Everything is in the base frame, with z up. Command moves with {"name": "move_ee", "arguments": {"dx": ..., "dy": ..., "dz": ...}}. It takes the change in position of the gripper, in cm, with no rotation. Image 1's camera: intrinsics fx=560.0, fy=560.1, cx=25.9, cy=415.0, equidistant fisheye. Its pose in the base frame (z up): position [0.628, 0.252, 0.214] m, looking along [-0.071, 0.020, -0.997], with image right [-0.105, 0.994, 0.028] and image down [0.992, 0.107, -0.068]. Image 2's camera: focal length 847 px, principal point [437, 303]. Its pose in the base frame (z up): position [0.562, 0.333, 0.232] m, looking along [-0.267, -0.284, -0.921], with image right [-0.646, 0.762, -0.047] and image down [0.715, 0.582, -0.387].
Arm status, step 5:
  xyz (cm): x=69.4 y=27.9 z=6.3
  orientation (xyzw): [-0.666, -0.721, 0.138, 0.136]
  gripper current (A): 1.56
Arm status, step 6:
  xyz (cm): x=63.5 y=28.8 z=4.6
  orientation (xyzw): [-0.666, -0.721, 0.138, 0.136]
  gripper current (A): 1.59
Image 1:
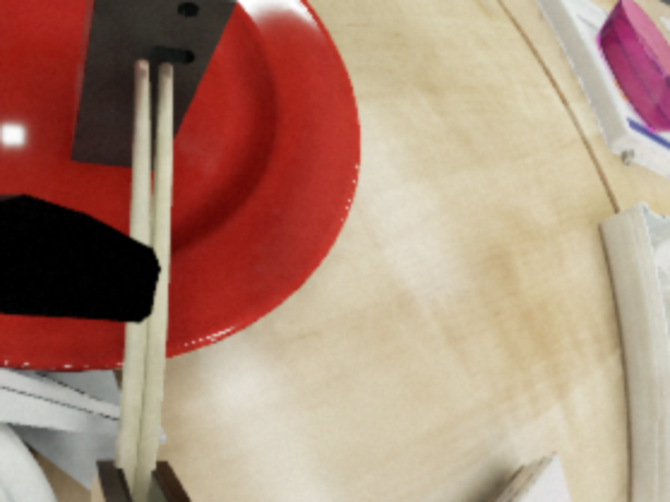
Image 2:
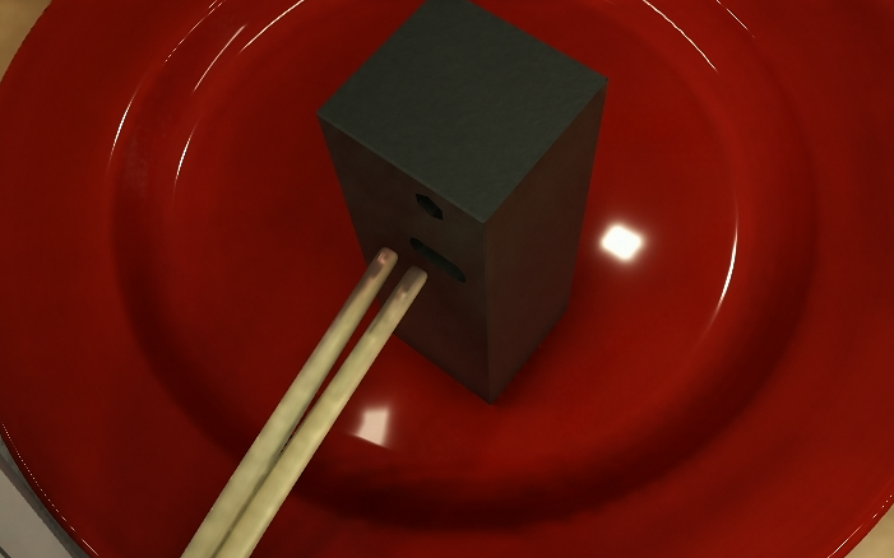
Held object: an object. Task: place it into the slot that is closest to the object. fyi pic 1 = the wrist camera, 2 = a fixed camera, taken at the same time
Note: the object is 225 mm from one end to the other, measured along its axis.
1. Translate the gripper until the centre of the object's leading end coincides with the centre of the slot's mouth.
{"name": "move_ee", "arguments": {"dx": -0.3, "dy": 0.5, "dz": 0.1}}
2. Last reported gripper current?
1.59 A
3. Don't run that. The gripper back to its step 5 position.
{"name": "move_ee", "arguments": {"dx": 5.9, "dy": -0.9, "dz": 1.7}}
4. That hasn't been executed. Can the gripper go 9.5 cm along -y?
{"name": "move_ee", "arguments": {"dx": 0.0, "dy": -9.5, "dz": 0.0}}
